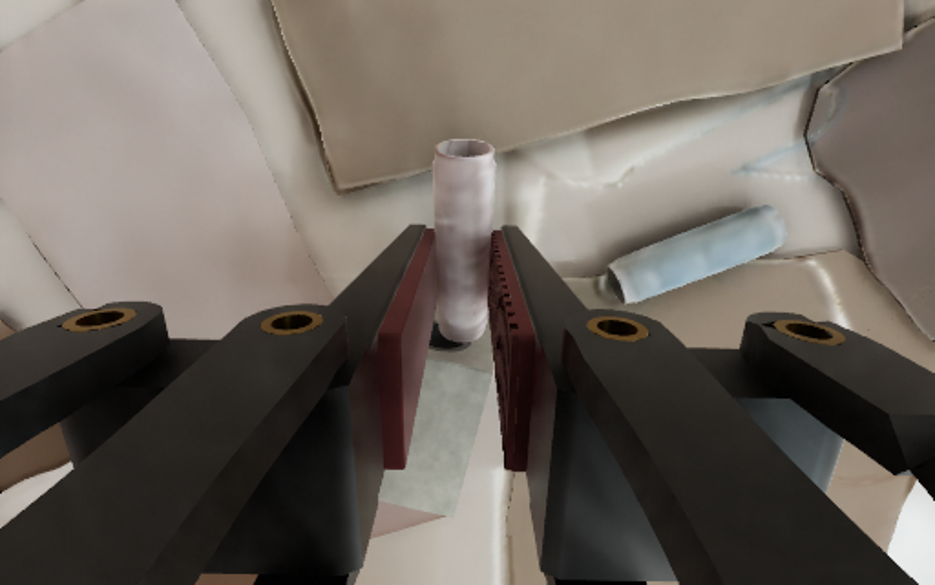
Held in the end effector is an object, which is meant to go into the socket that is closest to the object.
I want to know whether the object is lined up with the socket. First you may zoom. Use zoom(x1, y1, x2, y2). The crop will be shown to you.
zoom(380, 130, 630, 380)
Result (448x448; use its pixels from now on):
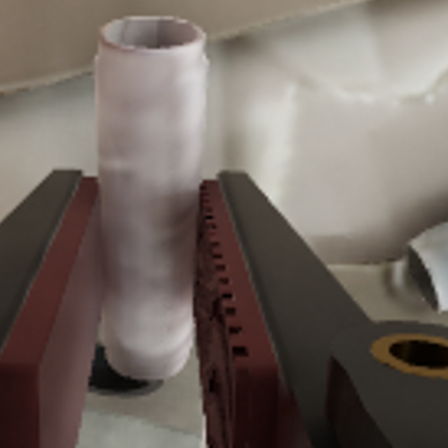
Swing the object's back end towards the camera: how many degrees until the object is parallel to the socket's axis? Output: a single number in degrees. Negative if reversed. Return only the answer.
-16
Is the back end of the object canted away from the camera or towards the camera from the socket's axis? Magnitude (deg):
16° towards
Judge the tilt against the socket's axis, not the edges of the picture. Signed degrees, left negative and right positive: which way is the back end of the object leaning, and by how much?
-10°
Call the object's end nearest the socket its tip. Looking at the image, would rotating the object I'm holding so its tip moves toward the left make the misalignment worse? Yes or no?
No
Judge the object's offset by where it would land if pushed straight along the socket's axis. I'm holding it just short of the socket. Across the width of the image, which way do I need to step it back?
To the left.
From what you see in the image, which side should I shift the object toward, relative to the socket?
The left
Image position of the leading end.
x=147, y=353
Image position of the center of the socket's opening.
x=104, y=366
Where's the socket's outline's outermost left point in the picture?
x=56, y=355
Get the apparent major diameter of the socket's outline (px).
99
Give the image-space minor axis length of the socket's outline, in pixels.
43
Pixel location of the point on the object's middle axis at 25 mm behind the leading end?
x=149, y=227
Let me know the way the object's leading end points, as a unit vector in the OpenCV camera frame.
[-0.02, 0.81, 0.58]
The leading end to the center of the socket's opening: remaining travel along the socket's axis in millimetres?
3.9 mm
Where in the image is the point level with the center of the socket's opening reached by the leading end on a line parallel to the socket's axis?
x=142, y=374
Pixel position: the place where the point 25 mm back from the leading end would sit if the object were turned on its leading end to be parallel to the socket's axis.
x=180, y=213
